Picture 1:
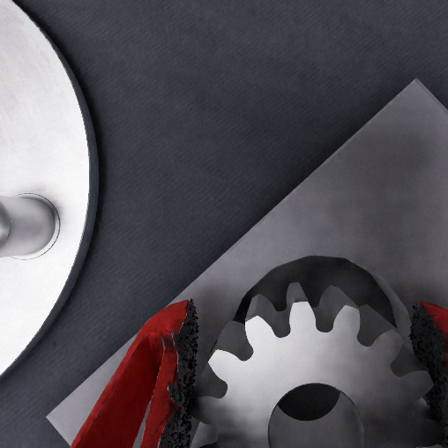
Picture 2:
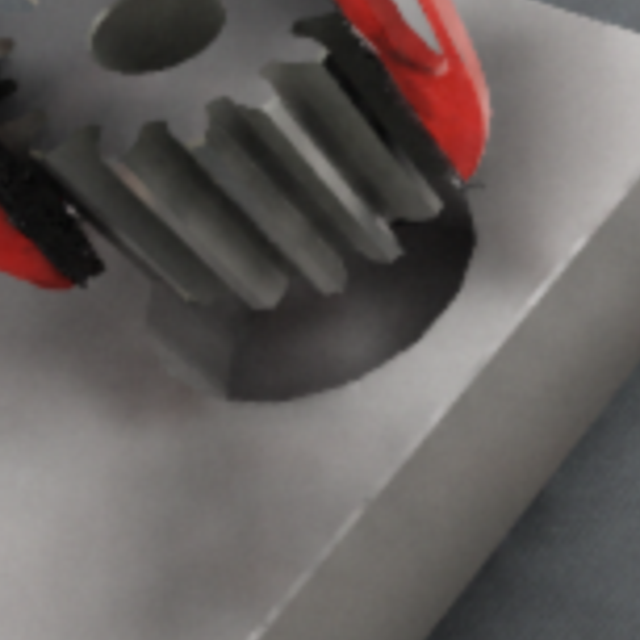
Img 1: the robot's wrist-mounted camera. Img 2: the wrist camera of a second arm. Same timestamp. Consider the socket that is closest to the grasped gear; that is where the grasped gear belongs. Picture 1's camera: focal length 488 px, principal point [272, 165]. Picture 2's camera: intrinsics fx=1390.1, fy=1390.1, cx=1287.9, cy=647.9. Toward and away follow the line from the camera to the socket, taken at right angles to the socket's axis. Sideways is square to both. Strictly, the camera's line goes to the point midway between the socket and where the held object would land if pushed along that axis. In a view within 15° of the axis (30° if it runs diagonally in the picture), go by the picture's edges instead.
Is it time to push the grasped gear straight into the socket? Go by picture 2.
No. Tilt the grasped gear's rear end 2 deg left, pivoting on its leading end. Shift the grasped gear 0.0060 m left and 0.0015 m toward the camera. Then slide it straight in.
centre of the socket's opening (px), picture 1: [322, 352]
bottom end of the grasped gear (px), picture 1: [306, 383]
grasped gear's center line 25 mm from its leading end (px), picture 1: [315, 431]
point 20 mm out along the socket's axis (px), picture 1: [336, 379]
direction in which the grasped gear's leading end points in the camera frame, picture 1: [0.01, 0.13, 0.99]
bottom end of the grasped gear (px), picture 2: [296, 186]
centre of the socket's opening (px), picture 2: [312, 269]
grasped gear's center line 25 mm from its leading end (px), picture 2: [162, 32]
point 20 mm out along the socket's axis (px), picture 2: [206, 163]
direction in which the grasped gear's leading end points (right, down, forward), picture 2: [-0.01, 0.43, 0.90]
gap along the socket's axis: 0.0101 m
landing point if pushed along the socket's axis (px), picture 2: [344, 238]
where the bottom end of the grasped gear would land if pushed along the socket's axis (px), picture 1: [301, 369]
